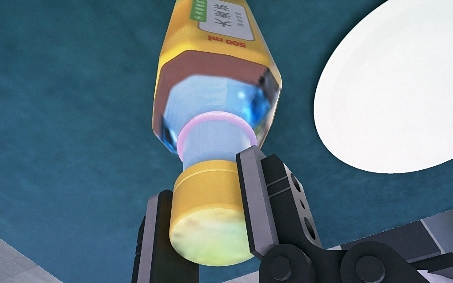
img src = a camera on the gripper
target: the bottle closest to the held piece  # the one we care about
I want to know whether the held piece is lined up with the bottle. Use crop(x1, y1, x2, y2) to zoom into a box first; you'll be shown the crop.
crop(150, 100, 300, 250)
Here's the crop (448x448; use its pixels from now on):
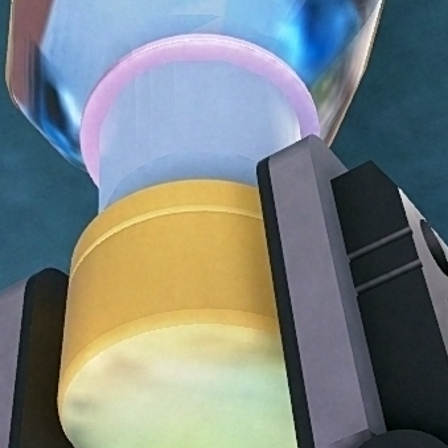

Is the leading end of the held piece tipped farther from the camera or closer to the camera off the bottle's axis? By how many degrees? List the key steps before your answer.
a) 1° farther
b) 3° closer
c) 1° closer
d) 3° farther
Leading end at (202, 275)
20 mm back along its center line: (202, 413)
If it were straight, that would be at (205, 408)
The difference has a component of 5.2 px farther from the camera
At about 6.03 px/mm, that's 5.2 / 6.03 = 0.9 mm
Its rear end leans asin(0.9 / 20) = 3° that way, so its leading end points closer to the camera
Final answer: b

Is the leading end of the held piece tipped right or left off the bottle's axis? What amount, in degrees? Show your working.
Leading end at (202, 275)
20 mm back along its center line: (202, 413)
If it were straight, that would be at (205, 408)
The difference has a component of 3.1 px left
At about 9.4 px/mm, that's 3.1 / 9.4 = 0.3 mm
Its rear end leans asin(0.3 / 20) = 1° that way, so its leading end points right
Final answer: Right, 1°

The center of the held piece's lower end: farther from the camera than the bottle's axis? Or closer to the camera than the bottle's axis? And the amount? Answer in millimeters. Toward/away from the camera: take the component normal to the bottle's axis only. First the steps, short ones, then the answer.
Leading end at (202, 275), bottle at (204, 234)
Gap along the axis ≈ 5.0 mm
Pushed straight on, it lands at (201, 247)
Its miss has a component of 12.5 px farther from the camera
Scale that way ≈ 5.88 px/mm
Offset = 12.5 / 5.88 = 2.1 mm
Final answer: Farther, 2.1 mm

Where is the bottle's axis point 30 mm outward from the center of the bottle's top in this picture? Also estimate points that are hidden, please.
(210, 435)

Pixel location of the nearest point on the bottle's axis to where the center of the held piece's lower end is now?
(205, 262)
